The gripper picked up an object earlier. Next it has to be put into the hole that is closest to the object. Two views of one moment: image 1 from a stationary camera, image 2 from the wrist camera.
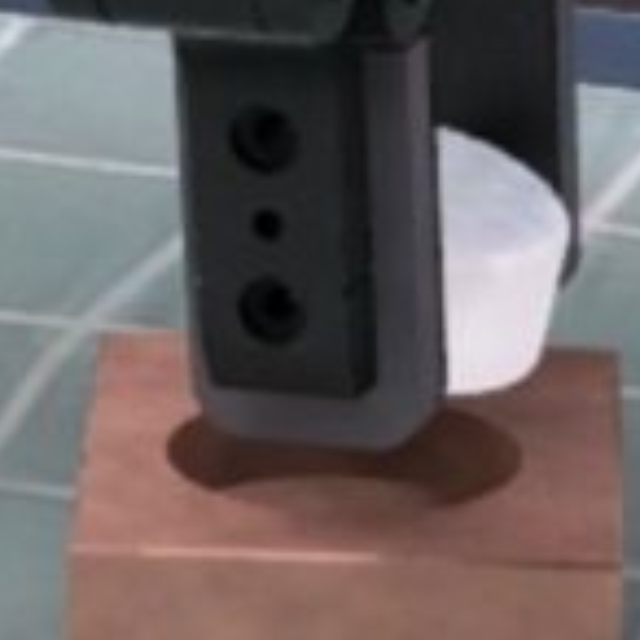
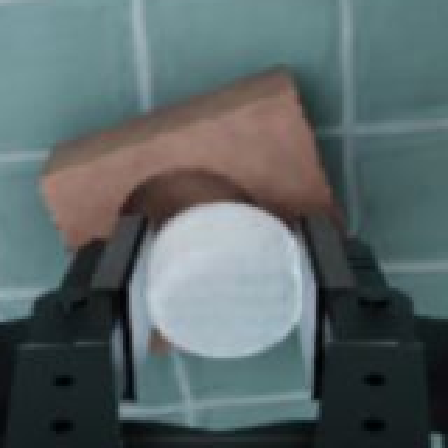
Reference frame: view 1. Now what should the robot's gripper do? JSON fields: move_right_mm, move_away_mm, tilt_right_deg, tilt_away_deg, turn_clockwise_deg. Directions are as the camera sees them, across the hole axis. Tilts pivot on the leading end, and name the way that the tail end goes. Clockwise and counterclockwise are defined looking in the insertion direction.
{"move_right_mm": -2.5, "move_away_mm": -6.6, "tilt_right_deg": -12, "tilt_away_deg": 6, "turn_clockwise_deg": 0}
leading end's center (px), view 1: (376,316)
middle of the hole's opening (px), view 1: (344,452)
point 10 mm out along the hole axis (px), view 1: (347,348)
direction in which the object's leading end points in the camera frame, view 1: [-0.24, 0.87, 0.44]
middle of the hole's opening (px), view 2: (189,238)
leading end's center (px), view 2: (224,261)
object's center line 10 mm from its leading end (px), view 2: (224,294)
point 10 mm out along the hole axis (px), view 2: (189,259)
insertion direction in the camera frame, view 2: [-0.04, -0.27, 0.96]
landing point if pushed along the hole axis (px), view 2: (222,237)
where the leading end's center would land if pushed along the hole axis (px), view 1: (373,428)
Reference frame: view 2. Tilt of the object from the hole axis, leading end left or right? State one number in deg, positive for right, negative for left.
1
